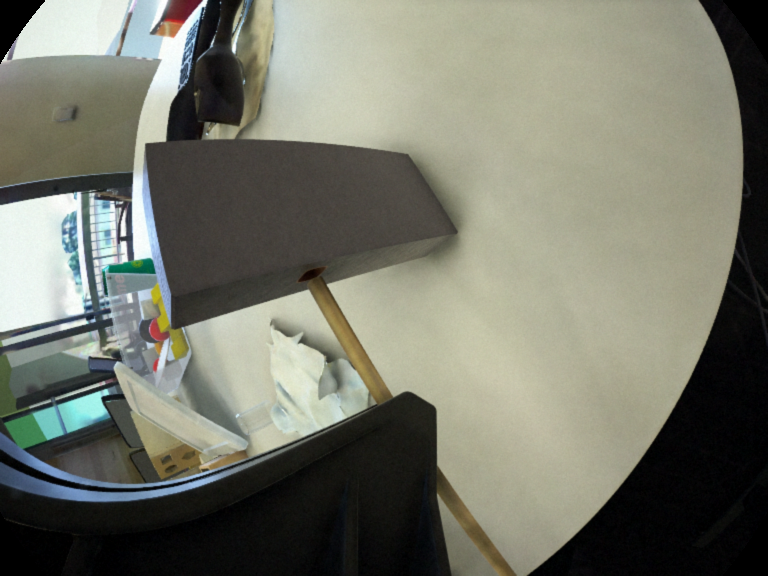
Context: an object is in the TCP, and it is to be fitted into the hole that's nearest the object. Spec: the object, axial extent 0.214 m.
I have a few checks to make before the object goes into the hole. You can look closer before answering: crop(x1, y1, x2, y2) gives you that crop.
crop(260, 230, 380, 350)
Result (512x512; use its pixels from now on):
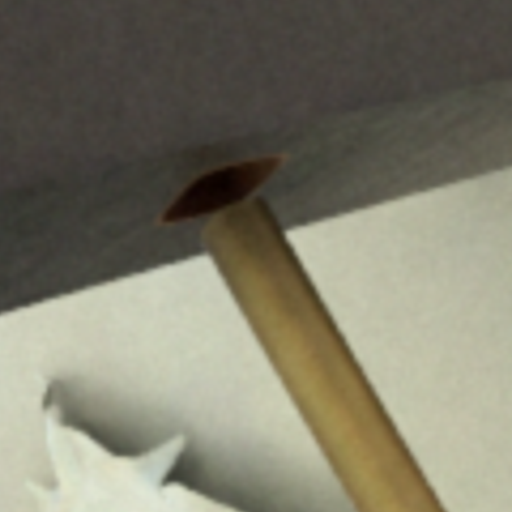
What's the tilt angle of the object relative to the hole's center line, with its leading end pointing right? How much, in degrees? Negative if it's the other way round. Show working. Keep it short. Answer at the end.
Leading end at (230, 215)
10 mm back along its center line: (302, 343)
If it were straight, that would be at (294, 348)
The difference has a component of 9.5 px right
At about 15.21 px/mm, that's 9.5 / 15.21 = 0.6 mm
Its back end leans asin(0.6 / 10) = 3° that way, so its leading end points left
Answer: -3
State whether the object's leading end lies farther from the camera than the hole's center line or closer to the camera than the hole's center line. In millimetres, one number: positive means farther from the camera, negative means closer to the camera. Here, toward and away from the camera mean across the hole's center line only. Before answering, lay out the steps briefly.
Leading end at (230, 215), hole at (221, 189)
Gap along the axis ≈ 0.7 mm
Pushed straight in, it lands at (226, 205)
Its miss has a component of 16.5 px farther from the camera
Scale that way ≈ 4.3 px/mm
Offset = 16.5 / 4.3 = 3.8 mm
Answer: 3.8
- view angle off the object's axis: 74°
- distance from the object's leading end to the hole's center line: 3.8 mm
